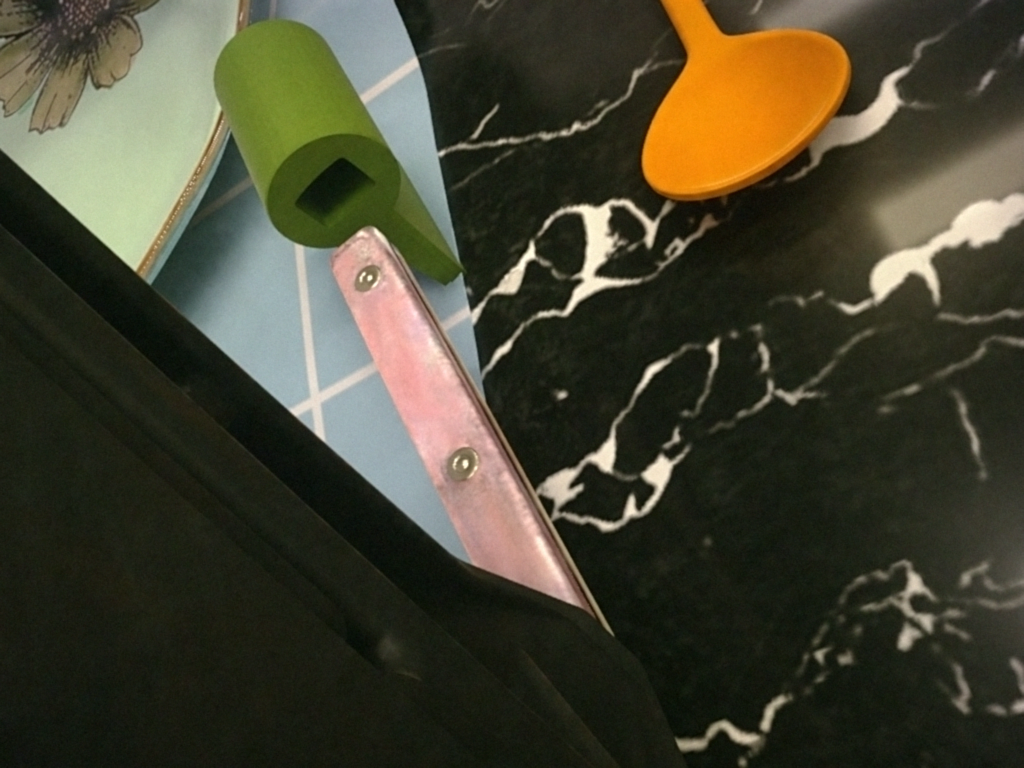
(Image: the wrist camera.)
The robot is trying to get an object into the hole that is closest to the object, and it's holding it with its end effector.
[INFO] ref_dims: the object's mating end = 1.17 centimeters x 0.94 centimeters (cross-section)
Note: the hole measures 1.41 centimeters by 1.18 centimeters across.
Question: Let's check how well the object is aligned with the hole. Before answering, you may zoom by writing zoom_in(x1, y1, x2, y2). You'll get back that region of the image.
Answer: zoom_in(120, 90, 450, 420)
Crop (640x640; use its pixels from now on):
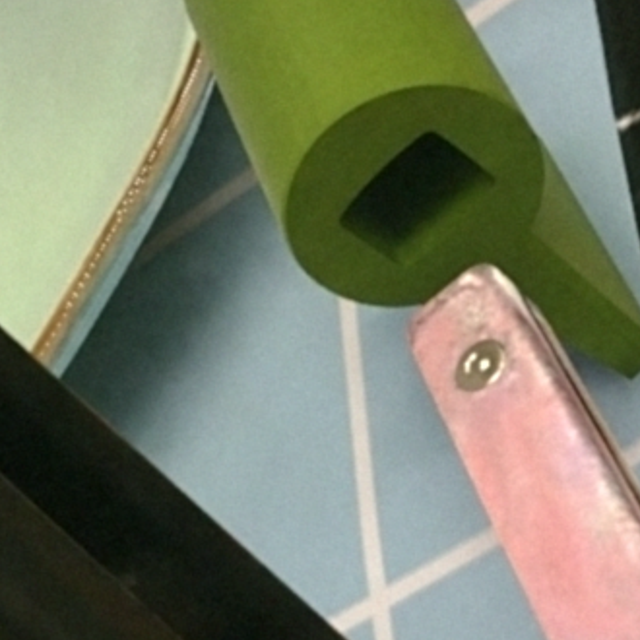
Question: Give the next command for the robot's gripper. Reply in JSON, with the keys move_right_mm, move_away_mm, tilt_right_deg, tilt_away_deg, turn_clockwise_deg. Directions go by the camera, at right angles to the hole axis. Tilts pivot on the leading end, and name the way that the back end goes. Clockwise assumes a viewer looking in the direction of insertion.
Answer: {"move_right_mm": 0.7, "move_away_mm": 0.3, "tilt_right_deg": 0, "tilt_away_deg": 0, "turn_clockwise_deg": -6}
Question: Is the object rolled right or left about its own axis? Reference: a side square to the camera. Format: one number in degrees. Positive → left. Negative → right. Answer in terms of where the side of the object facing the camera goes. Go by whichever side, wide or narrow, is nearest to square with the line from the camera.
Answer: 16
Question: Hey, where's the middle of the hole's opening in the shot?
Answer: (417, 200)
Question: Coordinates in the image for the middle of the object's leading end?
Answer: (465, 309)
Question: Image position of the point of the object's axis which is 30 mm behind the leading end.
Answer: (572, 513)
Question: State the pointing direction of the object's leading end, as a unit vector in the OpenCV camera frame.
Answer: [-0.40, -0.68, 0.61]
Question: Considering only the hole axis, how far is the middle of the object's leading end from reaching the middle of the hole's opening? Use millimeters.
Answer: 18 mm
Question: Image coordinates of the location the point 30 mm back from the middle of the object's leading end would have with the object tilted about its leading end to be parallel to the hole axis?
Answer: (570, 516)
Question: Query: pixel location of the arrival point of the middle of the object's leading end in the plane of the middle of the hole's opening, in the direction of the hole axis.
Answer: (411, 201)
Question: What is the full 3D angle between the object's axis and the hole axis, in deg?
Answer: 1°
